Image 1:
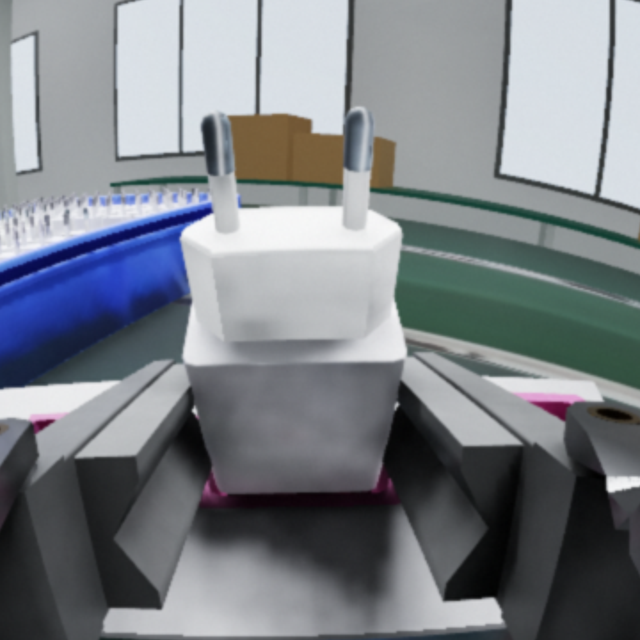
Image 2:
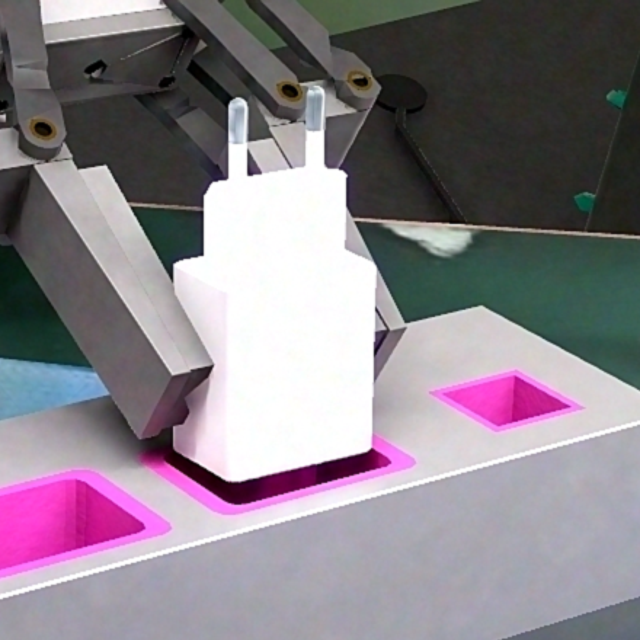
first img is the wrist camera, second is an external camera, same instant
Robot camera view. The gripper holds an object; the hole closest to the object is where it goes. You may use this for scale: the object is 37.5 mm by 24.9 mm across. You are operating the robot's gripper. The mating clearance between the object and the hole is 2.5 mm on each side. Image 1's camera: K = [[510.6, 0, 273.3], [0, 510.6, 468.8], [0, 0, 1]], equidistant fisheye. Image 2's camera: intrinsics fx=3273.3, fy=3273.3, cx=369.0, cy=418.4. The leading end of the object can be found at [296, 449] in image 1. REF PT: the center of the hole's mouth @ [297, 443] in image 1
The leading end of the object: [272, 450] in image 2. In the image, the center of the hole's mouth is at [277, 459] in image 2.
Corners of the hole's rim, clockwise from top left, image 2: [157, 456], [319, 415], [397, 463], [233, 507]
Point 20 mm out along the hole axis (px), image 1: [298, 385]
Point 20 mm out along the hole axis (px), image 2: [280, 374]
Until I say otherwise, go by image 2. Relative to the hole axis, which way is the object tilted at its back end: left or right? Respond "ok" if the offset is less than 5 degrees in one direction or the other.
ok
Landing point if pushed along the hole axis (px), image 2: [272, 454]
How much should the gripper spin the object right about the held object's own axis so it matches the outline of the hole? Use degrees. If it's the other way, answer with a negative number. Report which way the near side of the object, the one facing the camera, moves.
0.6
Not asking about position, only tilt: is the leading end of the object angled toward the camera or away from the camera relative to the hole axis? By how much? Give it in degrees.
Toward, 3.4 degrees
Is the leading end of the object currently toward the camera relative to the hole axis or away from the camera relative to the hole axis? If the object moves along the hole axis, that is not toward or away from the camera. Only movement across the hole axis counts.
Away
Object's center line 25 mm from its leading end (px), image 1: [295, 379]
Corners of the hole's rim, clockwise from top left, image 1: [215, 401], [375, 398], [390, 492], [207, 495]
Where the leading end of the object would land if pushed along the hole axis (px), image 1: [296, 452]
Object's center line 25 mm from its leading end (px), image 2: [273, 341]
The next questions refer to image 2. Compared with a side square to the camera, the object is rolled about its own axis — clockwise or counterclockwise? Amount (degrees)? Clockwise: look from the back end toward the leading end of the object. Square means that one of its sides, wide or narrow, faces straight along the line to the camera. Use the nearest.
Counterclockwise, 33.8 degrees
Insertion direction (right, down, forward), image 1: [0.02, 0.58, 0.81]
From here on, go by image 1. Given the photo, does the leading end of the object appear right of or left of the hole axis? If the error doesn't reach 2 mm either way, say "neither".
neither
